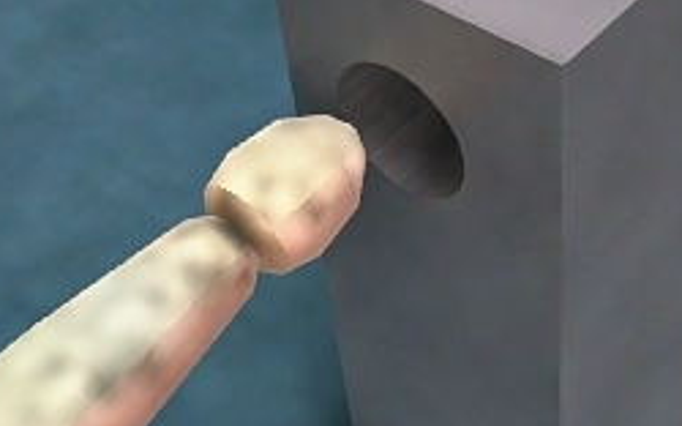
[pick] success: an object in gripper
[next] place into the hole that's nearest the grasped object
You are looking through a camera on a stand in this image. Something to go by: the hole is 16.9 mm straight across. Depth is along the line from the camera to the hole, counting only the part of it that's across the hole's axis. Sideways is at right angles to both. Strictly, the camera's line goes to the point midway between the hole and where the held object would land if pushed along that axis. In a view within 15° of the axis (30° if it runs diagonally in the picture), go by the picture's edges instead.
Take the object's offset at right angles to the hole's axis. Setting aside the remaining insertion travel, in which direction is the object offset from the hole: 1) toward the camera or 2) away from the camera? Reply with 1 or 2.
2
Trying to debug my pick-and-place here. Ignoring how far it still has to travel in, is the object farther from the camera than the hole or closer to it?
Farther
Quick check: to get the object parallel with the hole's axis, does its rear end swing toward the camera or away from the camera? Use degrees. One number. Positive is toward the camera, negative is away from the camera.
4
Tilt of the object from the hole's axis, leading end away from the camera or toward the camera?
toward
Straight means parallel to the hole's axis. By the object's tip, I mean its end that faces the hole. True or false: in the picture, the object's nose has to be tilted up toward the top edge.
False
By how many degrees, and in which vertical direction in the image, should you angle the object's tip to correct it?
3° down
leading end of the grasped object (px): [351, 131]
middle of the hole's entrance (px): [399, 131]
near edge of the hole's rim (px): [434, 103]
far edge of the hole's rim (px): [368, 157]
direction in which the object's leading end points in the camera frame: [0.67, -0.63, 0.40]
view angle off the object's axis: 64 degrees
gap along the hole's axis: 1.4 mm
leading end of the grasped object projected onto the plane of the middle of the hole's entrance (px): [360, 124]
